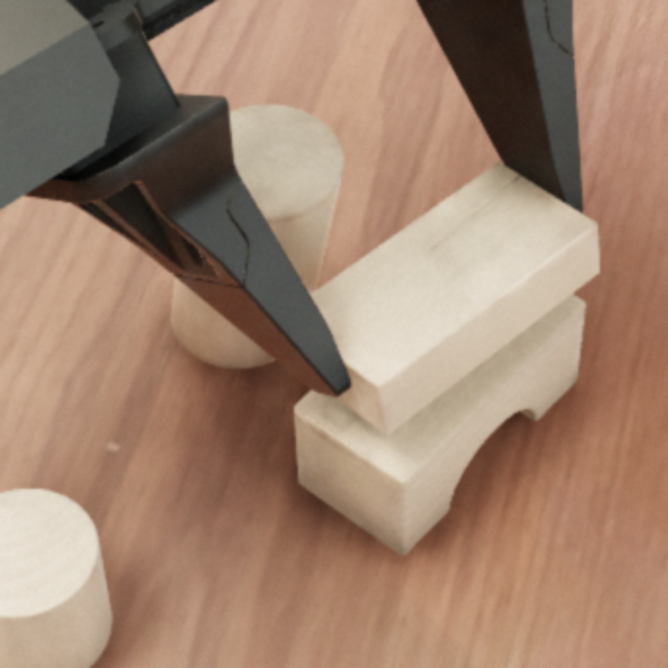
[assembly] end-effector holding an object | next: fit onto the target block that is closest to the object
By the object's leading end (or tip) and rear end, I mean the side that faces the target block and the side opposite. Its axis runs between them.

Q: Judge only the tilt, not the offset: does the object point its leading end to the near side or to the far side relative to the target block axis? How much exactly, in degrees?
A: 6° to the near side
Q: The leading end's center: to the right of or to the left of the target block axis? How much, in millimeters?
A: 0.6 mm right
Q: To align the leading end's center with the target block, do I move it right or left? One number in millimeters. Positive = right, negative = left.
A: -0.6
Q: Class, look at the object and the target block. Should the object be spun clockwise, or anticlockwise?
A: anticlockwise
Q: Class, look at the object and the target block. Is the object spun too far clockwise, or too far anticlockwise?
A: clockwise
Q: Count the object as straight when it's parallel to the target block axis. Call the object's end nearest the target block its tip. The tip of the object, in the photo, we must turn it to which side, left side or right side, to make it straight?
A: left
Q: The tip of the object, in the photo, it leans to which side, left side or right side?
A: right
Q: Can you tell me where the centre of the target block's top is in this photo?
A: (444, 351)
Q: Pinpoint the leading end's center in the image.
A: (448, 317)
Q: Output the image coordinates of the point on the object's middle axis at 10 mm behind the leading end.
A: (443, 283)
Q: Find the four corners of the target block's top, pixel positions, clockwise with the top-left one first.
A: (291, 405), (480, 231), (589, 301), (404, 484)
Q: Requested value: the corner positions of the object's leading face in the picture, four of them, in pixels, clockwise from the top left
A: (289, 364), (503, 209), (601, 272), (387, 437)
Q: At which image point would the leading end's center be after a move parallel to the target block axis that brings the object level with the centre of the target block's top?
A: (447, 352)
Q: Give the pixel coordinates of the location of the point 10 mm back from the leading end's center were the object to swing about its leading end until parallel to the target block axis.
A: (449, 287)
